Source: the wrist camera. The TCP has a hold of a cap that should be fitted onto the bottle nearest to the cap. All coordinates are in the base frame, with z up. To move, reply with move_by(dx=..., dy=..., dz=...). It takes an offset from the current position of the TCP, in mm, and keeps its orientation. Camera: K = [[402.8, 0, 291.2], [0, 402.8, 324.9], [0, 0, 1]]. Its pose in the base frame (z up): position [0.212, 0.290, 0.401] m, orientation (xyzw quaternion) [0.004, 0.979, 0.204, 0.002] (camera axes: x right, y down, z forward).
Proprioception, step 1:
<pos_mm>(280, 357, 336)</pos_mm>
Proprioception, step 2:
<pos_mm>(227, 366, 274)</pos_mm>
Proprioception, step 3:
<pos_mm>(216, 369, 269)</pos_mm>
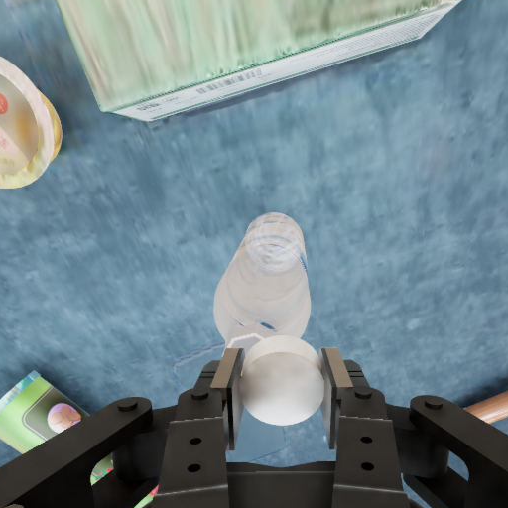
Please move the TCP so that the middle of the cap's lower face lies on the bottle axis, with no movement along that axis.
move_by(dx=13, dy=3, dz=0)
